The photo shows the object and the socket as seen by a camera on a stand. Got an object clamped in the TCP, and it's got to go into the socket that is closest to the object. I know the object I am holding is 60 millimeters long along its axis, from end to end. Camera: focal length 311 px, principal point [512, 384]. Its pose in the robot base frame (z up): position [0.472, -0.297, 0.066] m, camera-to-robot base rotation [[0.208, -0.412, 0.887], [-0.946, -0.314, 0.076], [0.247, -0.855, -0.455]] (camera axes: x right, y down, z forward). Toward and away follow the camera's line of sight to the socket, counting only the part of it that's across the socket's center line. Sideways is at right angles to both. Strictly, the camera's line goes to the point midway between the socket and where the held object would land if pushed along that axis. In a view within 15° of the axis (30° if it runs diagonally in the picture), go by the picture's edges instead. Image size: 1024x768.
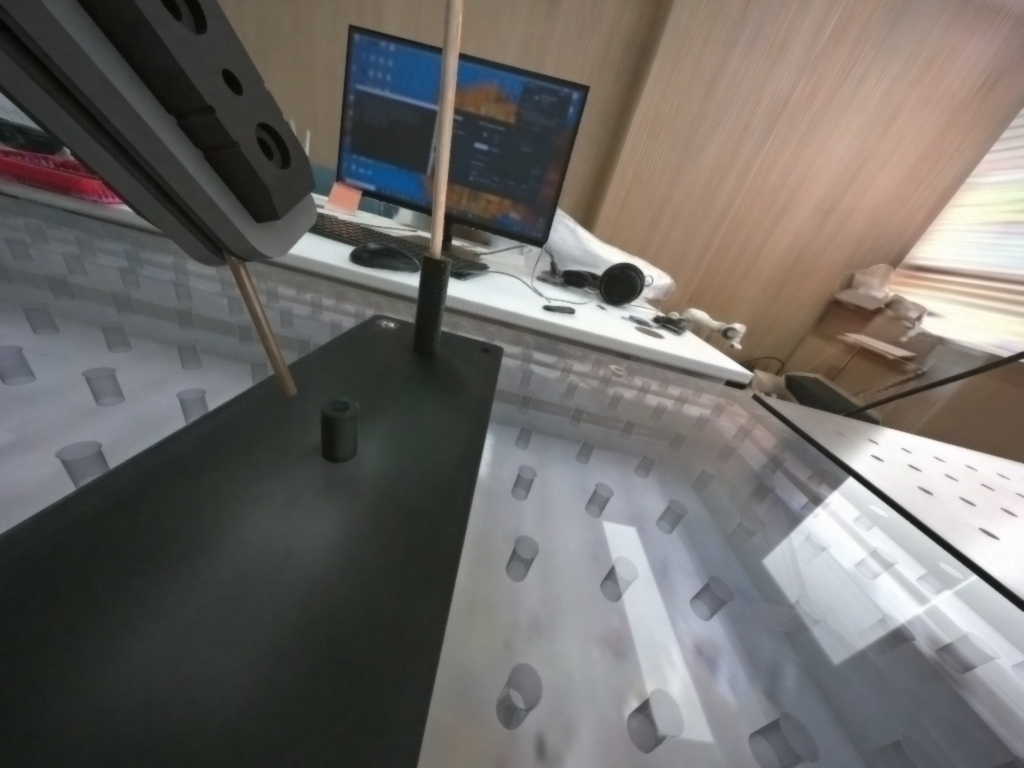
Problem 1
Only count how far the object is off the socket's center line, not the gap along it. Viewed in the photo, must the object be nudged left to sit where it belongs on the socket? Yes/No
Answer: No
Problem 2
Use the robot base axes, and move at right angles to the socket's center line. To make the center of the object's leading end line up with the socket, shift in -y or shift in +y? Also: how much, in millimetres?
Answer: 9.3 mm -y
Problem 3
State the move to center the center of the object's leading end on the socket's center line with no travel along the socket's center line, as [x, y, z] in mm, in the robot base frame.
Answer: [3.5, -9.3, 0.0]
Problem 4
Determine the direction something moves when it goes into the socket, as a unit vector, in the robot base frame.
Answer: [0.00, 0.00, -1.00]
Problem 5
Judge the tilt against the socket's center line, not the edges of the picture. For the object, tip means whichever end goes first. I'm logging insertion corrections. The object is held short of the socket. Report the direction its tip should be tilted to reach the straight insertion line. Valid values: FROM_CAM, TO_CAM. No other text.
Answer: FROM_CAM
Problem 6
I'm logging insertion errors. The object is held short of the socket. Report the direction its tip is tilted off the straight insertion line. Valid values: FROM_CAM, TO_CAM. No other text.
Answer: TO_CAM
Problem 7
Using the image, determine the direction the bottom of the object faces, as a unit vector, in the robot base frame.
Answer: [-0.04, -0.38, -0.92]
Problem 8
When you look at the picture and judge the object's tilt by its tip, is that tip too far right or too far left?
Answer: The tip is too far right.
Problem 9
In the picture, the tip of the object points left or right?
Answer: right
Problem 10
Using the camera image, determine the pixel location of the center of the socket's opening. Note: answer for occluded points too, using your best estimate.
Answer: [340, 406]
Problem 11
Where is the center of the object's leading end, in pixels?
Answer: [291, 394]
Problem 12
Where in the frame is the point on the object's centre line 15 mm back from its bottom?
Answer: [263, 327]
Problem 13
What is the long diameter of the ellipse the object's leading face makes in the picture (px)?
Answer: 13
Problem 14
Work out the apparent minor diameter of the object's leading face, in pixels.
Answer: 3
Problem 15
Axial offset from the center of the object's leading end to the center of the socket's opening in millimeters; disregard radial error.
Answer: 1.6 mm
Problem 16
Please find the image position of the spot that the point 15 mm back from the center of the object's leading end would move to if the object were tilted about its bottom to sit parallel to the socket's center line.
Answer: [285, 331]
